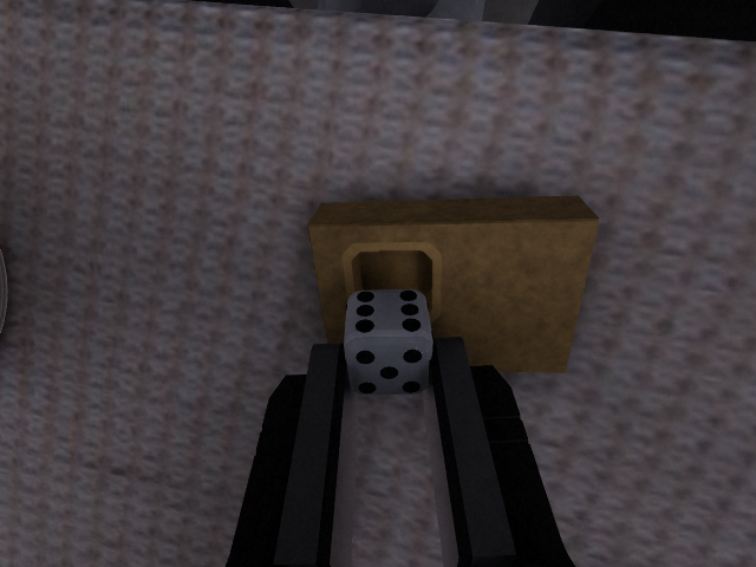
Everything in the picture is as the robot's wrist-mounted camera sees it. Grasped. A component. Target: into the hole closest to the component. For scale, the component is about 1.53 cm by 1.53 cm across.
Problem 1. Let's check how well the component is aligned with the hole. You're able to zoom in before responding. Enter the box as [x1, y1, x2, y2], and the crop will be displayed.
[310, 190, 500, 380]
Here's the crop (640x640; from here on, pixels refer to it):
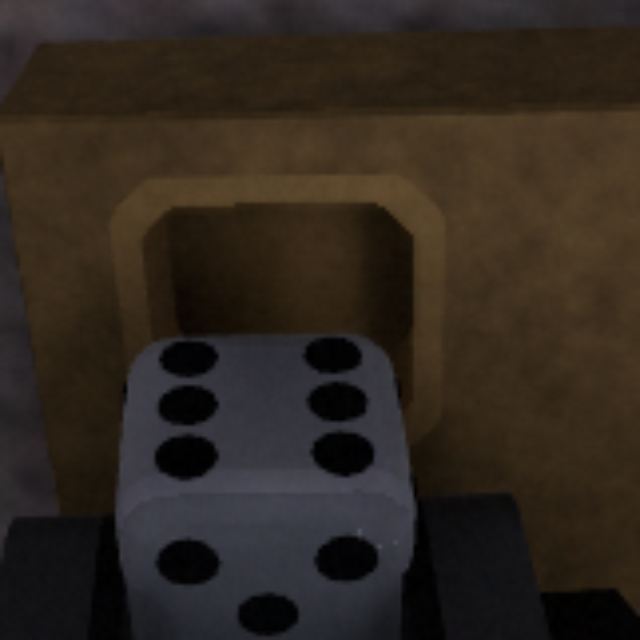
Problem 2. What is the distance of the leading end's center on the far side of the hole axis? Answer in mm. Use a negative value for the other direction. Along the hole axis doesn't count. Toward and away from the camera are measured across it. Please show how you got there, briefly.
Leading end at [260, 417], hole at [280, 322]
Gap along the axis ≈ 10.8 mm
Pushed straight in, it lands at [274, 322]
Its miss has a component of 1.3 px further from the camera
Scale that way ≈ 12.83 px/mm
Offset = 1.3 / 12.83 = 0.1 mm
Answer: 0.1
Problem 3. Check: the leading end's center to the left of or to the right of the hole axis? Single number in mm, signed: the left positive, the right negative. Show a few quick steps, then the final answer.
Leading end at [260, 417], hole at [280, 322]
Gap along the axis ≈ 10.8 mm
Pushed straight in, it lands at [274, 322]
Its miss has a component of 5.6 px to the left
Scale that way ≈ 15.08 px/mm
Offset = 5.6 / 15.08 = 0.4 mm
Answer: 0.4
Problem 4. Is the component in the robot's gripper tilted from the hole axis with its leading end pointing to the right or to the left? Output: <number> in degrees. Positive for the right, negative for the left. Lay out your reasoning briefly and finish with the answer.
Leading end at [260, 417]
10 mm back along its center line: [265, 539]
If it were straight, that would be at [244, 525]
The difference has a component of 22.2 px to the right
At about 18.6 px/mm, that's 22.2 / 18.6 = 1.2 mm
Its tail end leans asin(1.2 / 10) = 7° that way, so its leading end points to the left
Answer: -7
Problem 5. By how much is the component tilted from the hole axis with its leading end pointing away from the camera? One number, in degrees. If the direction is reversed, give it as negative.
-5
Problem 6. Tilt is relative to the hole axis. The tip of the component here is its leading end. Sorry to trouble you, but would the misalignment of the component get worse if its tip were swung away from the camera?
No
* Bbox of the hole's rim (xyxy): [137, 202, 412, 430]
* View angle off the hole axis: 32°
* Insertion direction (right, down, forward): [0.10, -0.52, 0.85]
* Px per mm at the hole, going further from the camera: 12.8
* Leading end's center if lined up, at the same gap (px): [266, 416]
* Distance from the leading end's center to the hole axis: 0.4 mm
